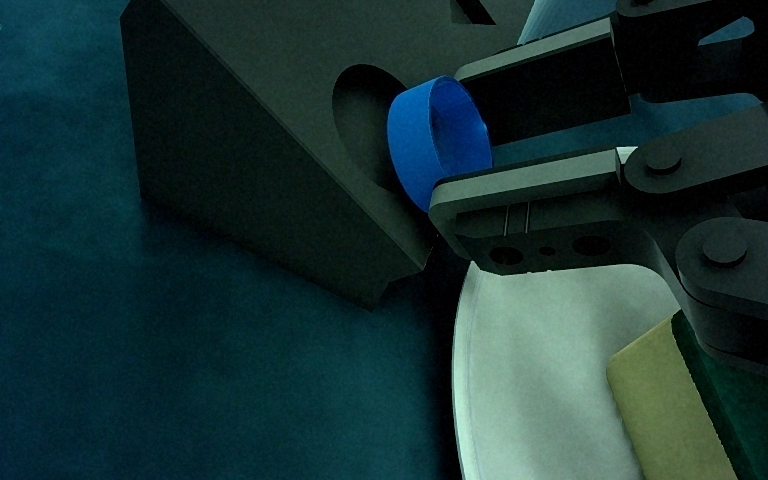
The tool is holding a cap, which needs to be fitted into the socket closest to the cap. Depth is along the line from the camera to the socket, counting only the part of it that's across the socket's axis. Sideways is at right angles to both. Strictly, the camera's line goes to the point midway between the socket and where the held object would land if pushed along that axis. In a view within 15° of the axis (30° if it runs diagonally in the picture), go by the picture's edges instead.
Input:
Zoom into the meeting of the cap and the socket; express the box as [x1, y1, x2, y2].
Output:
[190, 0, 510, 320]
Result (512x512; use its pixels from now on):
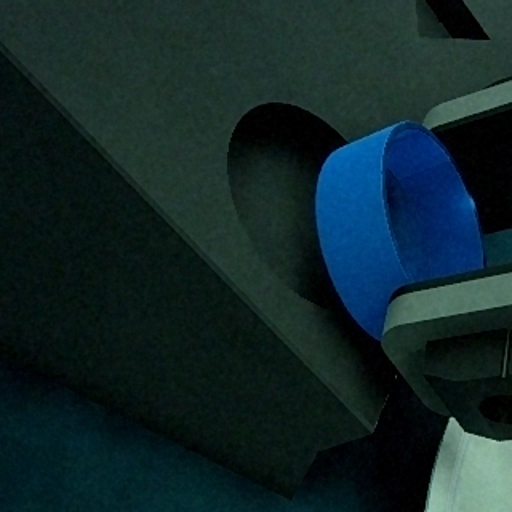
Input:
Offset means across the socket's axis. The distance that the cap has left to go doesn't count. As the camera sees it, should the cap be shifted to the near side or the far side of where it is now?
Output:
the near side
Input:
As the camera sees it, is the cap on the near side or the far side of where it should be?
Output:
the far side
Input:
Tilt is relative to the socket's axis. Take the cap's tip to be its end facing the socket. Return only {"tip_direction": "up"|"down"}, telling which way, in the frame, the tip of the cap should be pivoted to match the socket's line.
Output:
{"tip_direction": "down"}
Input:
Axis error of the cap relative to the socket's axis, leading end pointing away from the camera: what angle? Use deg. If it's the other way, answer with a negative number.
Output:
-6
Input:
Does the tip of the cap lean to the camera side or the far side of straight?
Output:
It leans to the camera side, by 6°.
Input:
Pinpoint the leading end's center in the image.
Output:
(375, 246)
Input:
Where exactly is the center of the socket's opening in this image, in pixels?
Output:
(316, 205)
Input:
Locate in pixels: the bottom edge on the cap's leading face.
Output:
(410, 339)
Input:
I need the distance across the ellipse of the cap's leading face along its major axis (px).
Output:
206 px
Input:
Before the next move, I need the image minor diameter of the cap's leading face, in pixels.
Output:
98 px
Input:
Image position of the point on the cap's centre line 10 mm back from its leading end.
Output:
(434, 226)
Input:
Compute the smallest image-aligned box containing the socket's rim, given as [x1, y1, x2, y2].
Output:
[227, 103, 391, 311]
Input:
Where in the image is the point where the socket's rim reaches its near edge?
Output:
(249, 240)
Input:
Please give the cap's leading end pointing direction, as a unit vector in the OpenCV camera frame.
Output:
[-0.80, 0.19, 0.57]
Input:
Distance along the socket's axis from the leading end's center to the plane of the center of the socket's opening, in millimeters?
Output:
3.7 mm
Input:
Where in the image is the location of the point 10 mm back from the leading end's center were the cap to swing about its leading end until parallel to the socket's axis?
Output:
(427, 218)
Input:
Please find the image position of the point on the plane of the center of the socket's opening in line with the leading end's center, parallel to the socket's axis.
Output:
(357, 256)
